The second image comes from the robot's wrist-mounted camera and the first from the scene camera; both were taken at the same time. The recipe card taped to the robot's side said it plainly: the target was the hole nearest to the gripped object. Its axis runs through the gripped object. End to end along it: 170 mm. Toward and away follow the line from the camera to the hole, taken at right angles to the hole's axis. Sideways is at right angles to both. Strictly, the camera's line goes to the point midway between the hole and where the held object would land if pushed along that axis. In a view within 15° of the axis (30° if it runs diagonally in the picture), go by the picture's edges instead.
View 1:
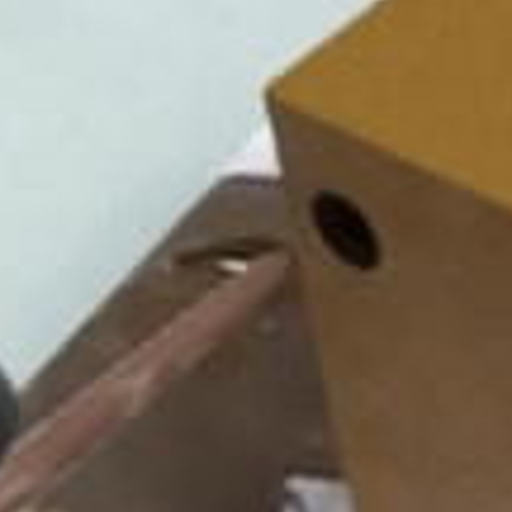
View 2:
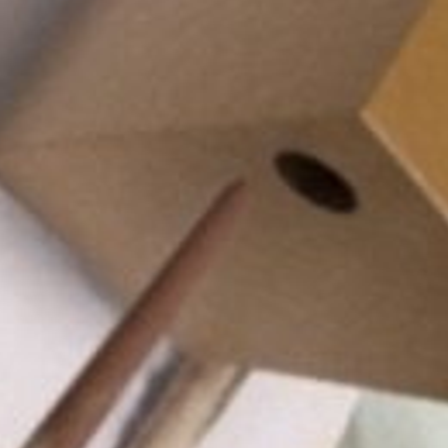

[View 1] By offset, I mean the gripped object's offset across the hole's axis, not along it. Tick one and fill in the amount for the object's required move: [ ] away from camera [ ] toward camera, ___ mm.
Toward camera, 4.9 mm

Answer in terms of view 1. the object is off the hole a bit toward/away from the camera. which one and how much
away, 4.9 mm

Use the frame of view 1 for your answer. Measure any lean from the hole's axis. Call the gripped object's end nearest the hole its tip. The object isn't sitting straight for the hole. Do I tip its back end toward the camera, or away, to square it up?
Toward

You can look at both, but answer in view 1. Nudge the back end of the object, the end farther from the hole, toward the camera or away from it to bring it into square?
Toward the camera

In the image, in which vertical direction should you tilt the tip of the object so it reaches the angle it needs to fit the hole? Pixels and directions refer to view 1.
Down

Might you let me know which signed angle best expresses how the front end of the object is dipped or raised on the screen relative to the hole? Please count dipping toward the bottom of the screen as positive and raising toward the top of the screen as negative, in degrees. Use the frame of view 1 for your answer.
-2°
